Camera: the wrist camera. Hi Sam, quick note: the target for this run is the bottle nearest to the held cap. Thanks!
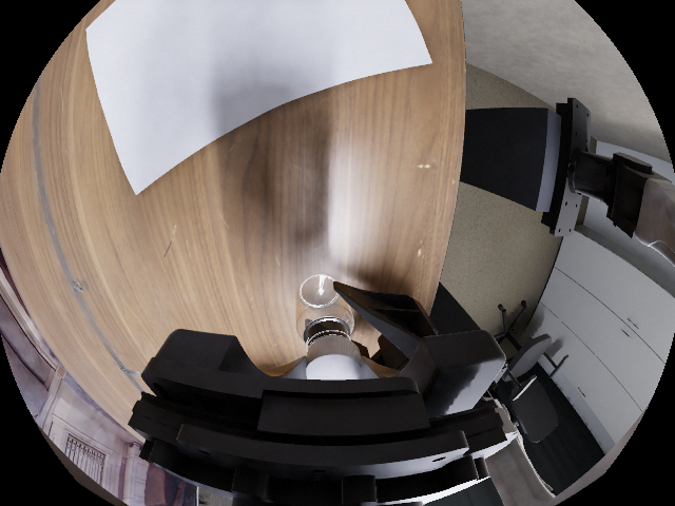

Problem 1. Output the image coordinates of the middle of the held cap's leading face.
(334, 356)
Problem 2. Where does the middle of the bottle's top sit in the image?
(330, 352)
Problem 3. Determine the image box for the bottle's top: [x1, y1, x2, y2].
[307, 336, 352, 365]
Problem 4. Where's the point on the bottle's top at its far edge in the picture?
(332, 365)
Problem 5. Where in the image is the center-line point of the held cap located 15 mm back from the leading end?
(334, 371)
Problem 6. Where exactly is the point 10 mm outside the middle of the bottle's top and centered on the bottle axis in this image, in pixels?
(332, 362)
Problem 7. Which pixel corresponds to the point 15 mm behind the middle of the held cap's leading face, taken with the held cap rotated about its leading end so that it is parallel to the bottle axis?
(338, 373)
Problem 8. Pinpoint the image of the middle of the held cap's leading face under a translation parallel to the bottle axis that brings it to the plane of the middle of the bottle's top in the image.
(333, 351)
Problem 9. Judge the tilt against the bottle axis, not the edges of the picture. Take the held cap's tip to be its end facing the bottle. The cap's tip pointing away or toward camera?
away
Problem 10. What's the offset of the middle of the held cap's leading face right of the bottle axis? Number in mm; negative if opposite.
3
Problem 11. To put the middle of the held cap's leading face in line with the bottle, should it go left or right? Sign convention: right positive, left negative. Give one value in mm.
-3
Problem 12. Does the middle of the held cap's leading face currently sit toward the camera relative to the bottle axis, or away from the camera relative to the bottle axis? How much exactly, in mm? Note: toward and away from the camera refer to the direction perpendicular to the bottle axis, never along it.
0 mm
